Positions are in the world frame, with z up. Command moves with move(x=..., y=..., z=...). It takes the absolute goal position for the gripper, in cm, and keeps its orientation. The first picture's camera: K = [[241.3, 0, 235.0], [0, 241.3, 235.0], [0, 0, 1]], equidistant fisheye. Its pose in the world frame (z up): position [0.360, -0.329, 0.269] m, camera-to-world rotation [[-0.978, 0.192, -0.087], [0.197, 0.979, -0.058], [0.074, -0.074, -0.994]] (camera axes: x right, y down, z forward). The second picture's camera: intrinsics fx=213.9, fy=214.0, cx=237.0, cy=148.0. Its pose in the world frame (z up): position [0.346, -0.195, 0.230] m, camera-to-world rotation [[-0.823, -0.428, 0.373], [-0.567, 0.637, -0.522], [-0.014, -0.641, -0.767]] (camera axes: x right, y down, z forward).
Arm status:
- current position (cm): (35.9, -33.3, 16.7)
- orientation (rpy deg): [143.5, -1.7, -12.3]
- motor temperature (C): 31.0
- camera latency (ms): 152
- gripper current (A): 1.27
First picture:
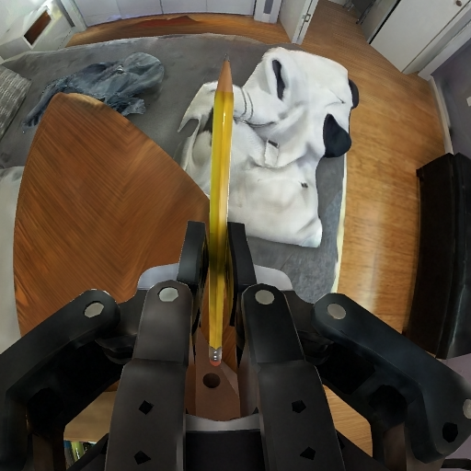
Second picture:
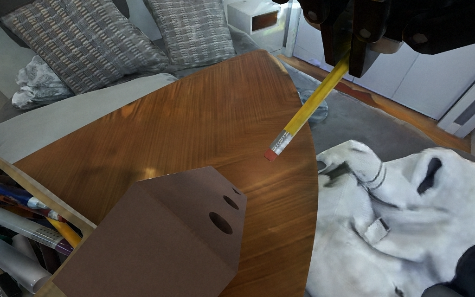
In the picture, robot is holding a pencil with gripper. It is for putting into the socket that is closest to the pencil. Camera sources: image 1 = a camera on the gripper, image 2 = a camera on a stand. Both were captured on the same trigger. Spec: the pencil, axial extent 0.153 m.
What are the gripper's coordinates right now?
(35.9, -33.3, 16.7)
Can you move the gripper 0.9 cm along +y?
move(x=35.9, y=-32.4, z=16.7)
